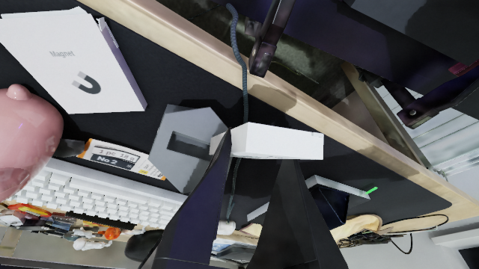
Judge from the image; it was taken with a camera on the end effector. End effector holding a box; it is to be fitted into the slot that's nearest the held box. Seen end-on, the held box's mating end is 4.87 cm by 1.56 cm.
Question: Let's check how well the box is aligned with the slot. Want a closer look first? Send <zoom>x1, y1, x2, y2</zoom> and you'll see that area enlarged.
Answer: <zoom>90, 0, 330, 240</zoom>
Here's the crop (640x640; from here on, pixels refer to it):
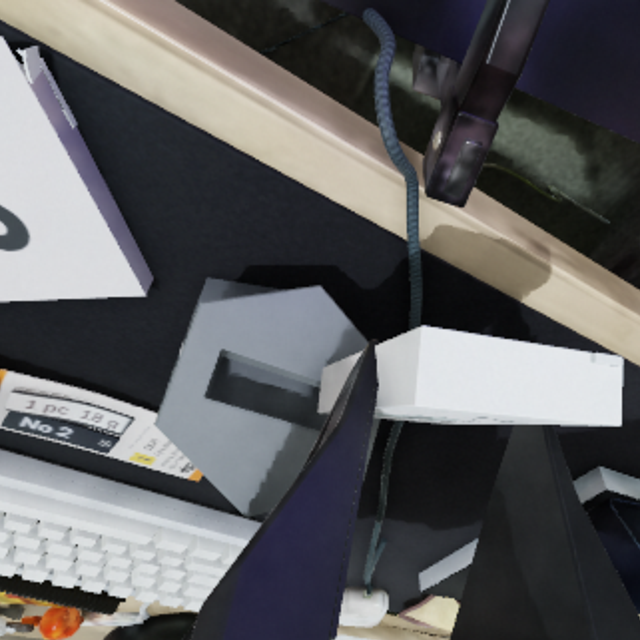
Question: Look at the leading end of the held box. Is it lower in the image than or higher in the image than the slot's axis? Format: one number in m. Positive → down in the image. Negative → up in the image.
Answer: 0.004
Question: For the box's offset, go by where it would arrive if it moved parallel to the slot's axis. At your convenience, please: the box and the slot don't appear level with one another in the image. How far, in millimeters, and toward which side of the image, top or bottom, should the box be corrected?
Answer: Toward the top, 4 mm
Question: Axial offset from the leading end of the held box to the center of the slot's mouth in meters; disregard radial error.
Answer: Hard to tell from nearly end-on: about 0.000 to 0.017 m. A look from the side would help.
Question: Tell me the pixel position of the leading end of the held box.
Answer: (386, 397)
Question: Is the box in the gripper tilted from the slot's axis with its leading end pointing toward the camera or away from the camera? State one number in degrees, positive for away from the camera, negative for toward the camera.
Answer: 4
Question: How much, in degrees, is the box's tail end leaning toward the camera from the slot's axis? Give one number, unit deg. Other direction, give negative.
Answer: 4
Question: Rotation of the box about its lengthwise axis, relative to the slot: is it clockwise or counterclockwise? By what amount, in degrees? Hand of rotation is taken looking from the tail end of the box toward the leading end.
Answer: counterclockwise, 11°
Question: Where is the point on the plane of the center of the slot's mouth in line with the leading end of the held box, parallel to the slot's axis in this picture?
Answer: (381, 397)
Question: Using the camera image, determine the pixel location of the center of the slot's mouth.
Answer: (286, 395)
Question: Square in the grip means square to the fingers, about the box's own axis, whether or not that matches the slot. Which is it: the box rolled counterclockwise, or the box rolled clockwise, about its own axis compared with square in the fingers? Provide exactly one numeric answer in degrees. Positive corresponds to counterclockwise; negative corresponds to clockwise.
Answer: 12
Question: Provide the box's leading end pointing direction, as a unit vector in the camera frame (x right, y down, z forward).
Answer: [-0.35, 0.11, 0.93]
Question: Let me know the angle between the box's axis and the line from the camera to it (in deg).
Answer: 20°
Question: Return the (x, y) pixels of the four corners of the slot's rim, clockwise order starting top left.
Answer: (221, 348), (358, 394), (346, 439), (203, 397)
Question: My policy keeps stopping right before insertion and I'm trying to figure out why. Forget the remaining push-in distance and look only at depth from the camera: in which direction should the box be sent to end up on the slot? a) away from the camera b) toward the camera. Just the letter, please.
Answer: b
